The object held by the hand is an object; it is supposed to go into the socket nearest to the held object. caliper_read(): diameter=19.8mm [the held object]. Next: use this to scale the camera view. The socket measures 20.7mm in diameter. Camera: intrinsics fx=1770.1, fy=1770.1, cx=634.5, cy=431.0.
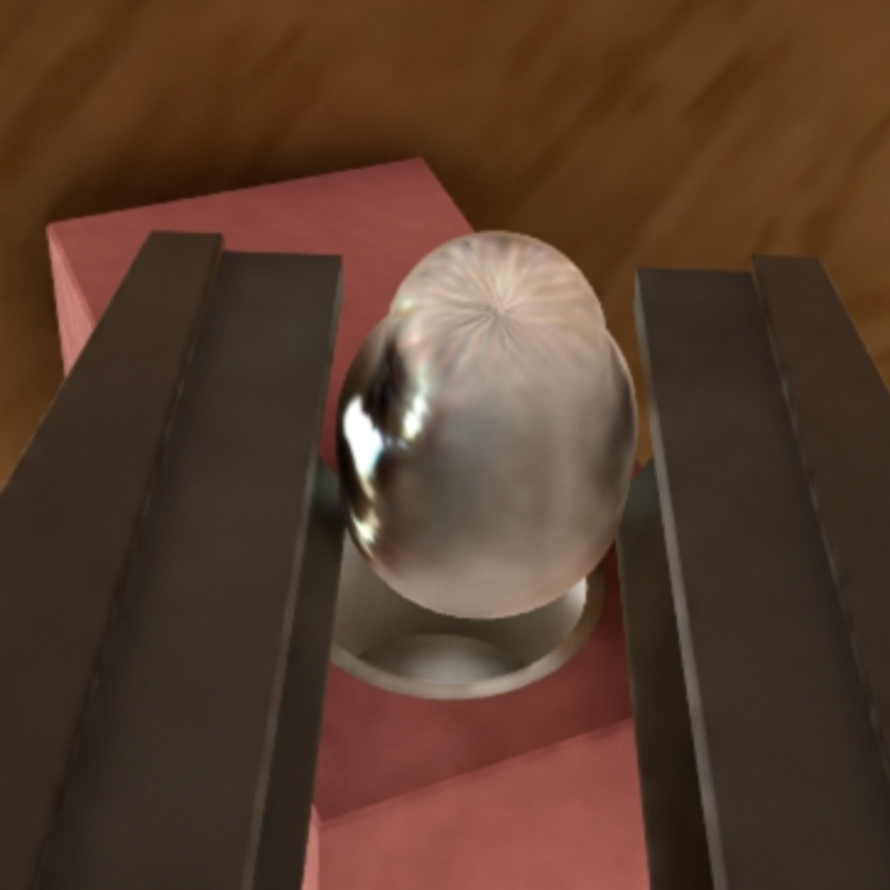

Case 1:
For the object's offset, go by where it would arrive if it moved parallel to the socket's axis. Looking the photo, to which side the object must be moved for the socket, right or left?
Left

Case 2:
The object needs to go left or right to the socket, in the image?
Left

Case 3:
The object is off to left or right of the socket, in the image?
Right

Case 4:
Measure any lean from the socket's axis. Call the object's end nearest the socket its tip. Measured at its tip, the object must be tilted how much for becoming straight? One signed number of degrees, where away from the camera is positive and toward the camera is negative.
-27°

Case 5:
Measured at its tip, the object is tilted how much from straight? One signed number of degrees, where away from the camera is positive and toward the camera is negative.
+27°

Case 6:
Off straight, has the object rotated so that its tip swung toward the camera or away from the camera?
Away from the camera

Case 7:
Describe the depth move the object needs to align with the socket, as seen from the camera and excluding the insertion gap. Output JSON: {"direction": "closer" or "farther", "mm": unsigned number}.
{"direction": "farther", "mm": 1}
